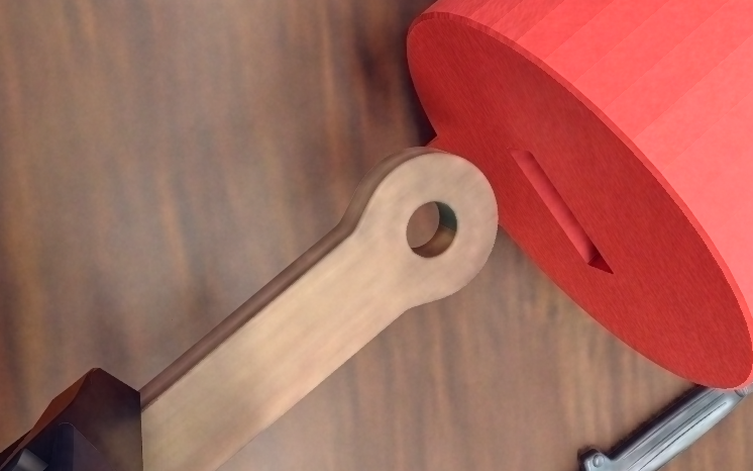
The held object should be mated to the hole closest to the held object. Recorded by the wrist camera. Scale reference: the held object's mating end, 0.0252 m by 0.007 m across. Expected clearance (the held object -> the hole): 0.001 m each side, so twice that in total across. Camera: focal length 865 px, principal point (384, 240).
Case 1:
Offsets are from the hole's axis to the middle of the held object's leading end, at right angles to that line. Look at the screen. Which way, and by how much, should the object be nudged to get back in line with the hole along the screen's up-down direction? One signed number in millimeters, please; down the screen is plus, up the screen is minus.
+13 mm

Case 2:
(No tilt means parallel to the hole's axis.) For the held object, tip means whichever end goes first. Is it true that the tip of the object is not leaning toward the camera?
Yes

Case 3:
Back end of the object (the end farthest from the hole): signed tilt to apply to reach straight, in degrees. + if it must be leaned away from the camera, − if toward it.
3.4°

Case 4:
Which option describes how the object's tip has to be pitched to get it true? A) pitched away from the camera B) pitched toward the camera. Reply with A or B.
B
